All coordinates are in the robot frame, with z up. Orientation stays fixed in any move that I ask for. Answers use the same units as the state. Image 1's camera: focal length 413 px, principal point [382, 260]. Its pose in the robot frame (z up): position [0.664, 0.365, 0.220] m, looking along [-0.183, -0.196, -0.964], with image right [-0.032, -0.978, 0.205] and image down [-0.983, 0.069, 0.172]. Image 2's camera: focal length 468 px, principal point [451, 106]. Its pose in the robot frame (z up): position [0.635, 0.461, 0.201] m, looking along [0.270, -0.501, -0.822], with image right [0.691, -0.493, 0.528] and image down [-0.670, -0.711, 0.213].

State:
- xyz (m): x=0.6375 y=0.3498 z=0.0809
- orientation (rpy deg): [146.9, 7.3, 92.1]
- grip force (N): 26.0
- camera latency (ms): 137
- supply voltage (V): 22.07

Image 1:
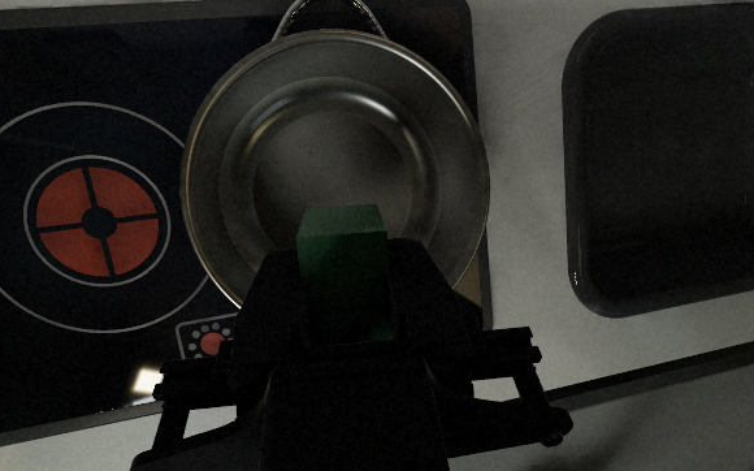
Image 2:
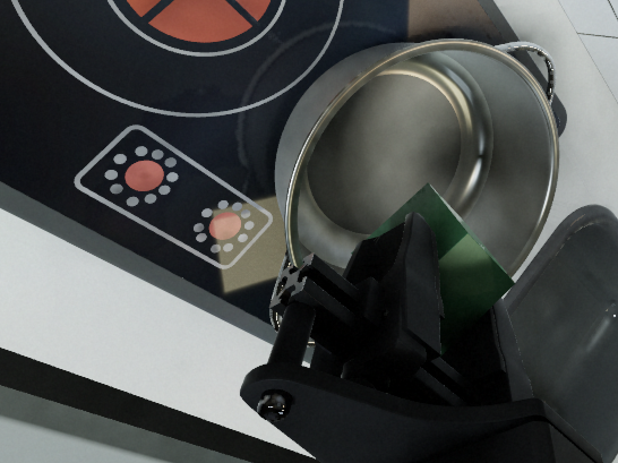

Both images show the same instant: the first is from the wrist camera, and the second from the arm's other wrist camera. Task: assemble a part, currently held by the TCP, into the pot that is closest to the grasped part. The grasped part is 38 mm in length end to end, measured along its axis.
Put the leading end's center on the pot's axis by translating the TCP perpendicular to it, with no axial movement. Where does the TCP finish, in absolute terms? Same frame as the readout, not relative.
x=0.6583 y=0.3476 z=0.0809
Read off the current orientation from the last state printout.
[146.9, 7.3, 92.1]
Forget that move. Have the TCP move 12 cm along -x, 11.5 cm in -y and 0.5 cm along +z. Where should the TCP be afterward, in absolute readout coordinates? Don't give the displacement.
x=0.5175 y=0.2348 z=0.0859
